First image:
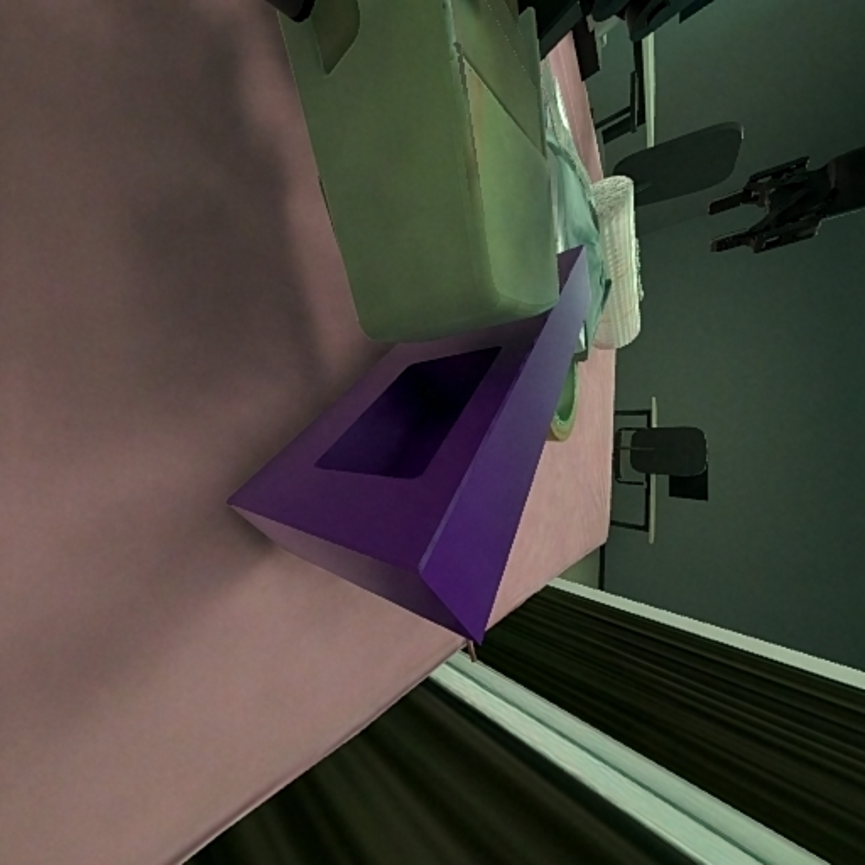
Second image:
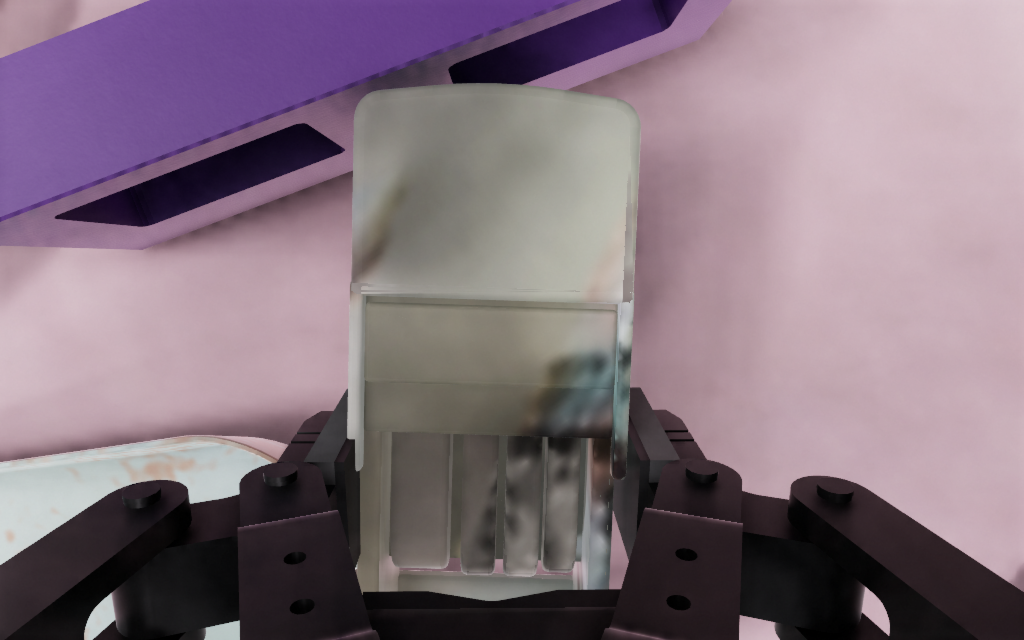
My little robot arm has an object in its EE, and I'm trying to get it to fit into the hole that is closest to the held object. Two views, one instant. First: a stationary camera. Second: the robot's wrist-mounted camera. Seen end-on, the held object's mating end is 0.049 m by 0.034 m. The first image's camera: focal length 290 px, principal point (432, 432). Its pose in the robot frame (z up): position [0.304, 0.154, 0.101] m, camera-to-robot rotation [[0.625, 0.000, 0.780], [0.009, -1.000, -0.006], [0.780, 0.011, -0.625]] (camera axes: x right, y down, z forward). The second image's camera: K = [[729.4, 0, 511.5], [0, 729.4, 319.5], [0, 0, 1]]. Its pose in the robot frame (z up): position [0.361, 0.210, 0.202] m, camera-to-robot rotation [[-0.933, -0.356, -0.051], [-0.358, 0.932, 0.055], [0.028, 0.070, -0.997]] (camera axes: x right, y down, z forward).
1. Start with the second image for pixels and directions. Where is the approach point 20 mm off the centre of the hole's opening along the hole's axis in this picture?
(602, 137)

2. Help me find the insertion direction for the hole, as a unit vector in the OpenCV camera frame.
[-0.35, -0.93, -0.07]

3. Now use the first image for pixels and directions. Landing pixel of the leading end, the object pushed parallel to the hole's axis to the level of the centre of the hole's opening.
(483, 359)

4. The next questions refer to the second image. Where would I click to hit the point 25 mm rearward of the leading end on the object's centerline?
(495, 235)

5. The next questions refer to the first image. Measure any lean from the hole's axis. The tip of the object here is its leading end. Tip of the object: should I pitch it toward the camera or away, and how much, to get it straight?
Away, 17.9°

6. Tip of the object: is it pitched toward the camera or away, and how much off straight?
Toward, 17.9°

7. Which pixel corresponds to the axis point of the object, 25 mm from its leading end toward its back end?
(455, 224)

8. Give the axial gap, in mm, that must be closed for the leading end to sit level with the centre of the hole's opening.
8.7 mm

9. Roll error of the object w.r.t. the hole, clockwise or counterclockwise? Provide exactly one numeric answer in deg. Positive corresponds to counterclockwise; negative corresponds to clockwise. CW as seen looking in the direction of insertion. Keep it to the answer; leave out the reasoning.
-0.5

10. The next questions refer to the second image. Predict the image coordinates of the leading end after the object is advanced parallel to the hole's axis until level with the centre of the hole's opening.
(483, 58)

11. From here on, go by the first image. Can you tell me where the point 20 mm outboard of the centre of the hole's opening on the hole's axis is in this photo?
(375, 334)

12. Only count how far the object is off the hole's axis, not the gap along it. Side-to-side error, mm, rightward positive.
22.4 mm

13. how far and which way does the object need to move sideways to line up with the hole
22.4 mm left

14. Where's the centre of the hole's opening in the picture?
(412, 402)

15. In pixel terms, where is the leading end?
(472, 330)

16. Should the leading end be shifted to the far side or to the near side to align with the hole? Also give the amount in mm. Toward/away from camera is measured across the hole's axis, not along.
6.3 mm to the near side

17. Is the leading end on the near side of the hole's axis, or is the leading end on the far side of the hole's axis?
Far side

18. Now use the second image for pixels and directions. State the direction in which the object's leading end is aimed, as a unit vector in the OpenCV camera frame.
[0.03, -1.00, -0.07]

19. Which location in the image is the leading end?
(499, 102)

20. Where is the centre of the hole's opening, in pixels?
(570, 45)

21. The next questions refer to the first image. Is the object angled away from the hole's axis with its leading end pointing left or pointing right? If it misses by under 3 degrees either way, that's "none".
Left
